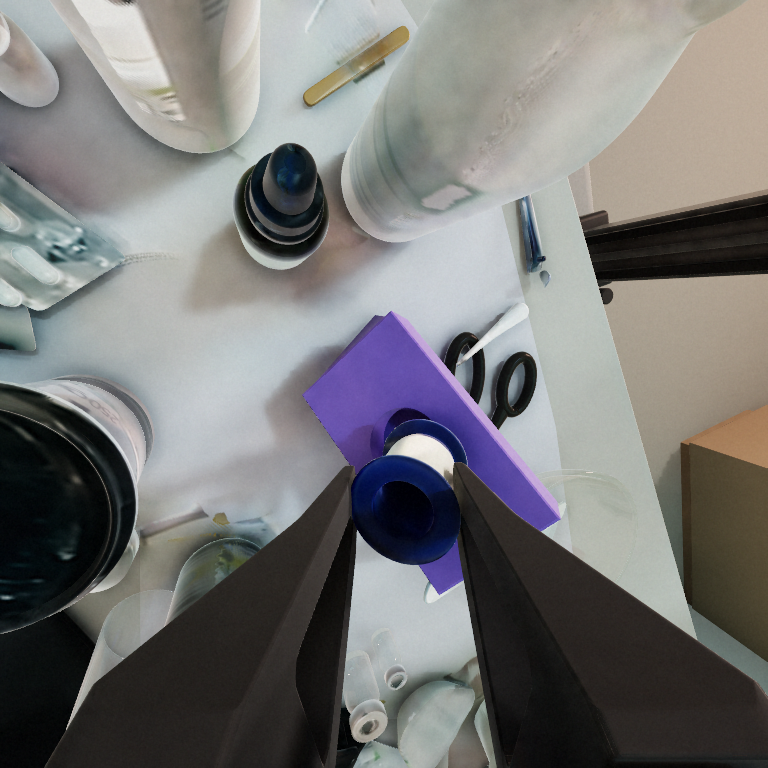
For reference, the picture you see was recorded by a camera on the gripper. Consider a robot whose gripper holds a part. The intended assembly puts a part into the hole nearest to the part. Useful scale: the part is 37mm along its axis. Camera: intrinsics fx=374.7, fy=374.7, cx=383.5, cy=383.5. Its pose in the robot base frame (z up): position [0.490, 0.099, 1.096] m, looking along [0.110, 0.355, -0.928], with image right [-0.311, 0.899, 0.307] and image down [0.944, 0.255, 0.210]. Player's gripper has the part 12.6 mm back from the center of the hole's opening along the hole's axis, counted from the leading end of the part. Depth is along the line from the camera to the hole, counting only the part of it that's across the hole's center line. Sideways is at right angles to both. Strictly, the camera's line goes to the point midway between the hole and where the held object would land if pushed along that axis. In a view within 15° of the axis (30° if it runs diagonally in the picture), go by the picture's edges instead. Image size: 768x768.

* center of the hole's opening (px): x=405, y=447
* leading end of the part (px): x=424, y=461
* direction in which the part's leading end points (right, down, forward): [0.27, -0.16, 0.95]
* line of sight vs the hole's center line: 20 degrees
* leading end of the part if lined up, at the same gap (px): x=395, y=451
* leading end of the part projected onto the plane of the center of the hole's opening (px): x=432, y=455
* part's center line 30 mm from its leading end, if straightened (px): x=396, y=480
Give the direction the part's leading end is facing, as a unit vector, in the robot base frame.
[-0.13, 0.54, -0.83]
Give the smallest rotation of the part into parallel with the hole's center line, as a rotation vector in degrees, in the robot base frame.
[8, -6, -5]
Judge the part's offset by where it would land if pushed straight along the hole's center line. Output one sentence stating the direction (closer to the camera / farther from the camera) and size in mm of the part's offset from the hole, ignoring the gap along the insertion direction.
The part is 8.2 mm closer to the camera.
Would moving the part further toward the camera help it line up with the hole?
No
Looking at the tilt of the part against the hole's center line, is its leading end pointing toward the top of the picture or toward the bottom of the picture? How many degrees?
up, 11 degrees
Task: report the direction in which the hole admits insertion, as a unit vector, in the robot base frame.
[0.00, 0.66, -0.75]
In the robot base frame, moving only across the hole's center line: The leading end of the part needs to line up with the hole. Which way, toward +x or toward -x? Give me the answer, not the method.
+x
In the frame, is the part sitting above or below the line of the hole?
Below
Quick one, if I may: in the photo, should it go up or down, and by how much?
Up, 7.9 mm
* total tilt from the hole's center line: 11 degrees
